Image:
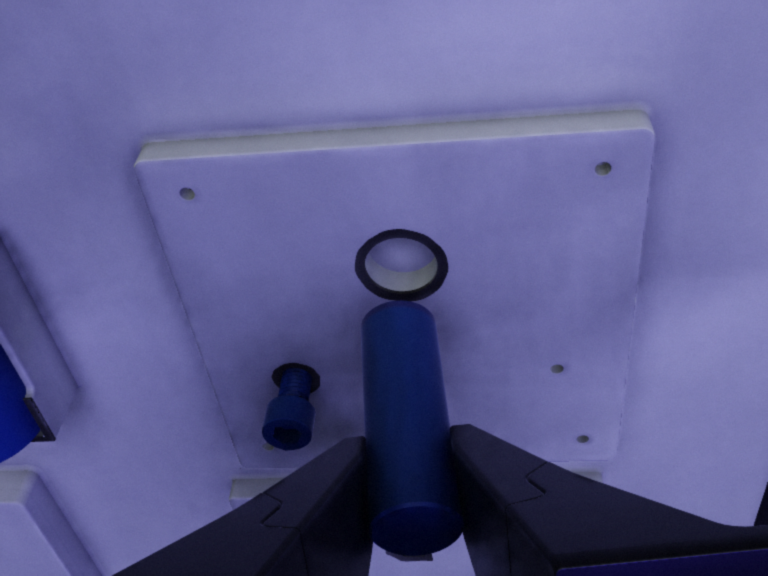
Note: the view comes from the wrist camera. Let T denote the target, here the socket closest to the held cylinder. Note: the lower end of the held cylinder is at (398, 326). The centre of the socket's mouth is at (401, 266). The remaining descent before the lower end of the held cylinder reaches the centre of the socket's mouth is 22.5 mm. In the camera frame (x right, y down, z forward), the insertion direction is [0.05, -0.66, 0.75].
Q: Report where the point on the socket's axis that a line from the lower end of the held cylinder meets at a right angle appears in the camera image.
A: (397, 334)
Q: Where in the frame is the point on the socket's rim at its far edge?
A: (399, 293)
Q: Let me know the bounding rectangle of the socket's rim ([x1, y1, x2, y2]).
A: [364, 237, 437, 293]
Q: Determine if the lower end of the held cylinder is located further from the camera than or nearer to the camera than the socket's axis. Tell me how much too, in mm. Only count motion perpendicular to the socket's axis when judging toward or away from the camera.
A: Nearer, 2.2 mm
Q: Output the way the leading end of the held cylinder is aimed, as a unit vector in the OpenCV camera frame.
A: [-0.05, -0.66, 0.75]
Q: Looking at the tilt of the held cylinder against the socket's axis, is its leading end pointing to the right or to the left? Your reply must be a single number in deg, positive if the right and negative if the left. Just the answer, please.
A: -6
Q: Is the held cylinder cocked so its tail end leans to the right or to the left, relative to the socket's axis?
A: Right
